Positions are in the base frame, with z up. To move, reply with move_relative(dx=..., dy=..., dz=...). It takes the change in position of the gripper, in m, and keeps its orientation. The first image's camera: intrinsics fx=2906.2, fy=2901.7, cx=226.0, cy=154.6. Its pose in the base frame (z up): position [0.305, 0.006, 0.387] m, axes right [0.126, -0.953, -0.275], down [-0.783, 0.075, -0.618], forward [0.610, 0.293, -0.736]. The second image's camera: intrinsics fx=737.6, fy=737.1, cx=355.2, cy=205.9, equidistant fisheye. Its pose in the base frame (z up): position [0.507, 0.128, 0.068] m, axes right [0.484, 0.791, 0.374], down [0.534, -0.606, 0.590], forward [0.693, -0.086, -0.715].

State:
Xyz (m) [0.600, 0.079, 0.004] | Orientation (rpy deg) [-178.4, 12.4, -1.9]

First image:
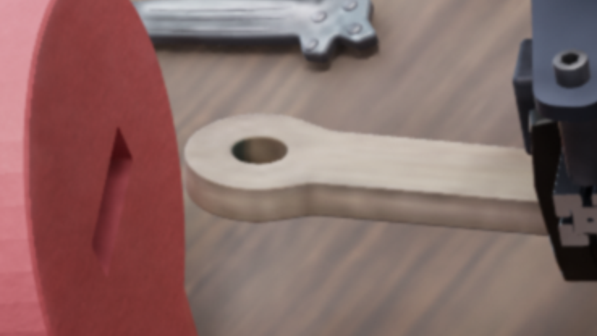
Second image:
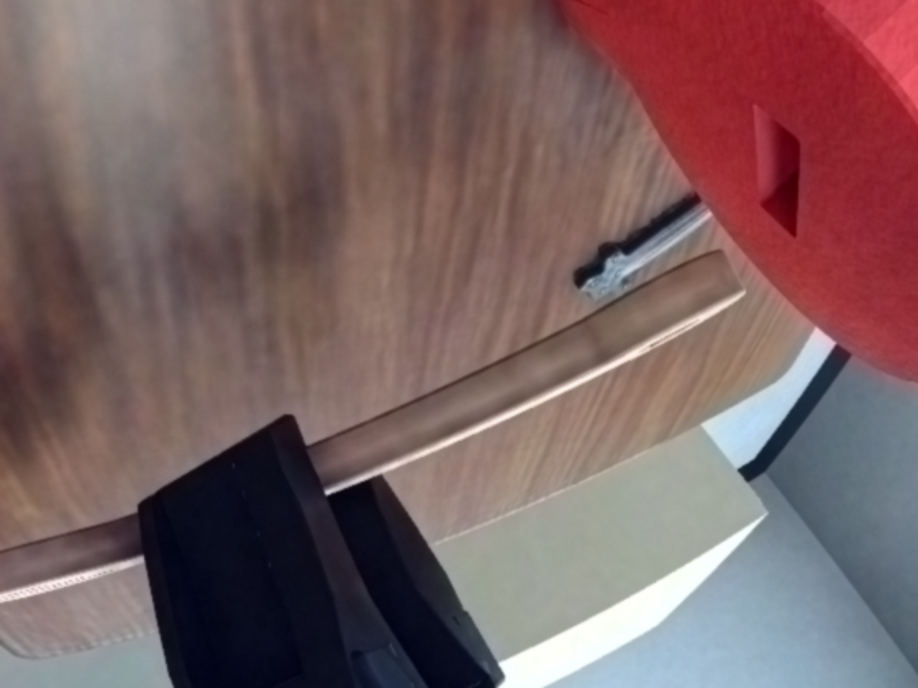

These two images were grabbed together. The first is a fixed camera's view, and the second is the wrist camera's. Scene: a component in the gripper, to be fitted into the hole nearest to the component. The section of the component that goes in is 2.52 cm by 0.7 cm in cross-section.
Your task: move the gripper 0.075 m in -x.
move_relative(dx=-0.075, dy=0.000, dz=0.000)
